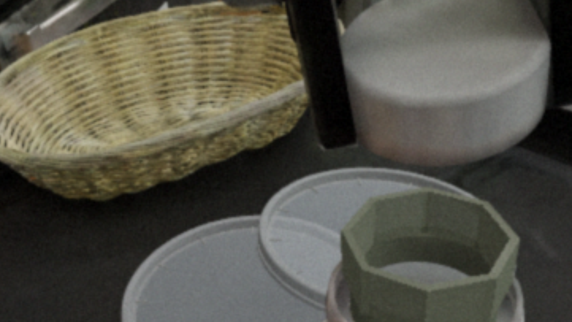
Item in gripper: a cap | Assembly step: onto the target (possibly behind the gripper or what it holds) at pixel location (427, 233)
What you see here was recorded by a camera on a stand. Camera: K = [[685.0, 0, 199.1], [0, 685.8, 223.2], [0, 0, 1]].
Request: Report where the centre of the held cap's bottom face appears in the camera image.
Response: (440, 100)
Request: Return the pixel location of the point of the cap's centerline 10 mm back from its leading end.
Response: (439, 54)
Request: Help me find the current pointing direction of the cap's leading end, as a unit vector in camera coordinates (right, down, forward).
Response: [0.27, 0.65, 0.71]
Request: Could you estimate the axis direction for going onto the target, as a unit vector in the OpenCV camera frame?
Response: [0.14, 0.80, 0.59]
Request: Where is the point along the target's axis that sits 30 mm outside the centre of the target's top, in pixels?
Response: (439, 72)
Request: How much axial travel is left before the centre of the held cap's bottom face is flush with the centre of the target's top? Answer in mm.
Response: 15.2 mm
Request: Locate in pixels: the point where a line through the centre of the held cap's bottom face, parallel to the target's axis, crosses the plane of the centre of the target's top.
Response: (435, 171)
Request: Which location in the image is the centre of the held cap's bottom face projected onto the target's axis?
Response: (433, 158)
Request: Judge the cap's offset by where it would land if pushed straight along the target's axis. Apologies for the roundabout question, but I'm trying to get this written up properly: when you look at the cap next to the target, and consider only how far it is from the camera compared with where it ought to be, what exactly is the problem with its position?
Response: It's too far from the camera
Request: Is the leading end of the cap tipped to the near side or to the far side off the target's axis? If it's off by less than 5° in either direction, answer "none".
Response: far side
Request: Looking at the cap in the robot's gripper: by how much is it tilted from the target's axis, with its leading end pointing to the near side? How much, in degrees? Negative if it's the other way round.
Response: -12.5
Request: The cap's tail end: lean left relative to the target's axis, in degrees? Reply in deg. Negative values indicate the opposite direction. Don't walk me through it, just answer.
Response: 4.5
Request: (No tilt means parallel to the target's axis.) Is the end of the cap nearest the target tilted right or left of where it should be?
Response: right
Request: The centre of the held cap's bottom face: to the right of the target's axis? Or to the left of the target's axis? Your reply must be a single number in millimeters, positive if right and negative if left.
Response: 0.5
